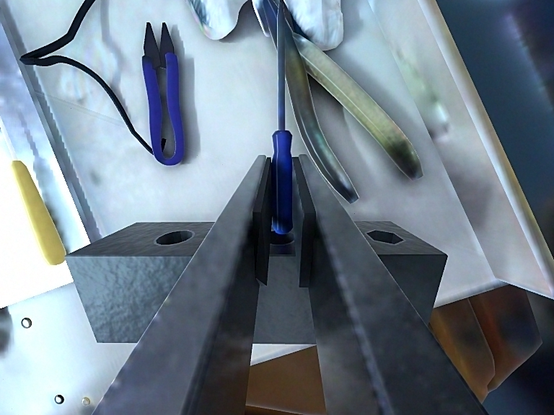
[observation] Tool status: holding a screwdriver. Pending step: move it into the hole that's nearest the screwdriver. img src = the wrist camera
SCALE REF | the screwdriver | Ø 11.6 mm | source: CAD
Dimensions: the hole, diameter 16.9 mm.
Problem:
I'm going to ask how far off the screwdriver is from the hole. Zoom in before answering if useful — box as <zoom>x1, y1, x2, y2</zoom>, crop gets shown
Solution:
<zoom>250, 150, 360, 260</zoom>
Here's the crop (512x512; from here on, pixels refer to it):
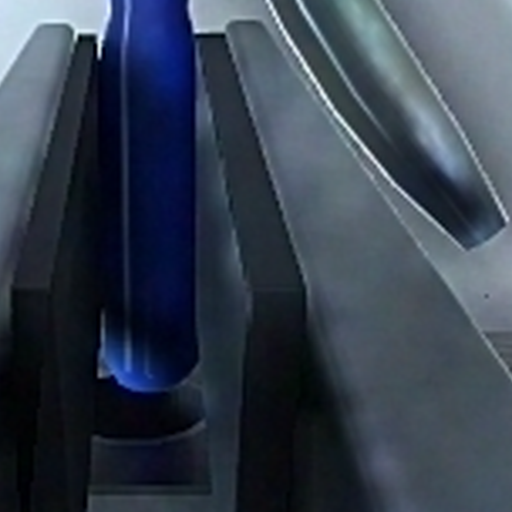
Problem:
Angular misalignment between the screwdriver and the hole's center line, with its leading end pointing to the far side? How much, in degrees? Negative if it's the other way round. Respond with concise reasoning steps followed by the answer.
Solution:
If it were straight, the screwdriver would be seen about 66° from end-on
It's seen about 66° from end-on
Its back end leans 66 - 66 = 0°
=> 0
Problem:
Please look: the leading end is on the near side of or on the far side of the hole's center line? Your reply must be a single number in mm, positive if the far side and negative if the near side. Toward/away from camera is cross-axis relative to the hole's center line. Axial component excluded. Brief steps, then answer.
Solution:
Leading end at x=151, y=378, hole at x=132, y=404
Gap along the axis ≈ 0.8 mm
Pushed straight in, it lands at x=151, y=384
Its miss has a component of 20.0 px to the far side
Scale that way ≈ 3.72 px/mm
Offset = 20.0 / 3.72 = 5.4 mm
=> 5.4
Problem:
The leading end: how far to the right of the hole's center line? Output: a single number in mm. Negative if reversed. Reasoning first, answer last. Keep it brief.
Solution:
Leading end at x=151, y=378, hole at x=132, y=404
Gap along the axis ≈ 0.8 mm
Pushed straight in, it lands at x=151, y=384
Its miss has a component of 19.5 px right
Scale that way ≈ 8.86 px/mm
Offset = 19.5 / 8.86 = 2.2 mm
=> 2.2
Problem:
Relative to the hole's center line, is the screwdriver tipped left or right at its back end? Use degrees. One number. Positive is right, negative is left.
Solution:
0
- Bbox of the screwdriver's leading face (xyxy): [110, 361, 193, 395]
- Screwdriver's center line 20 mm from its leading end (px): x=150, y=210
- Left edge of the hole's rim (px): x=56, y=404
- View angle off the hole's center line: 65°
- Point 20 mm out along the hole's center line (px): x=131, y=227
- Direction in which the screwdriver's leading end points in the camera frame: [0.01, 0.96, 0.29]
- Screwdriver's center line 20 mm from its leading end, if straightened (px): x=151, y=209
